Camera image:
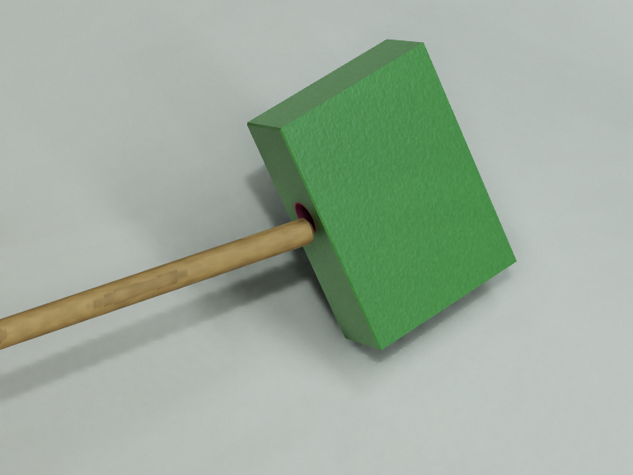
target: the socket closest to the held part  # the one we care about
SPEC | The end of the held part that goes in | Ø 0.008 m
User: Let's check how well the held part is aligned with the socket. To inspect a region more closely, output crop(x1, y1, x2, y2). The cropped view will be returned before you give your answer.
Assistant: crop(220, 170, 360, 310)
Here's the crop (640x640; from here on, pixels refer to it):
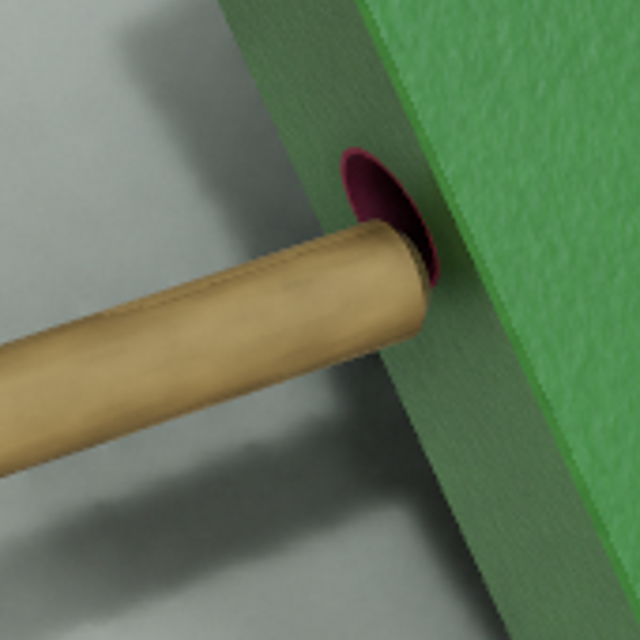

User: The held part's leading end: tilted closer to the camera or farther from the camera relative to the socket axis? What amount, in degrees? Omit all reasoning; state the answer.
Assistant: farther, 5°

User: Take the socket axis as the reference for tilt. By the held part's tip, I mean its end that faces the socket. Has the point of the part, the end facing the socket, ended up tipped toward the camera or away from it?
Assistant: Away from it

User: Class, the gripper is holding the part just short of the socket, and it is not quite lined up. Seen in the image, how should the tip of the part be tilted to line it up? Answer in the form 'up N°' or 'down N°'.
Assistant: up 12°

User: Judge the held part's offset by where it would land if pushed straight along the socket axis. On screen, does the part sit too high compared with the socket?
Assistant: No

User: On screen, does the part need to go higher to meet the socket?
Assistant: Yes

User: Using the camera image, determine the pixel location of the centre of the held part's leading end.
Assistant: (408, 273)

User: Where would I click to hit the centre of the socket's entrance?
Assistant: (389, 218)

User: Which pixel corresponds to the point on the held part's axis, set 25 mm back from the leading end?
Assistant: (66, 389)

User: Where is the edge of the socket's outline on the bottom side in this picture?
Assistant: (429, 282)

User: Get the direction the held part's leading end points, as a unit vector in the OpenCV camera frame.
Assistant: [0.86, -0.29, 0.43]

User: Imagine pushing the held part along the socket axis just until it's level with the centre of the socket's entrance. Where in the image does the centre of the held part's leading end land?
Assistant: (426, 262)

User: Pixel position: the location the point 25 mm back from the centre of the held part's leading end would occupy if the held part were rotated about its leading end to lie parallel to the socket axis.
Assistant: (92, 470)

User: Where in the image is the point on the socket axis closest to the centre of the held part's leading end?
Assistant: (371, 230)
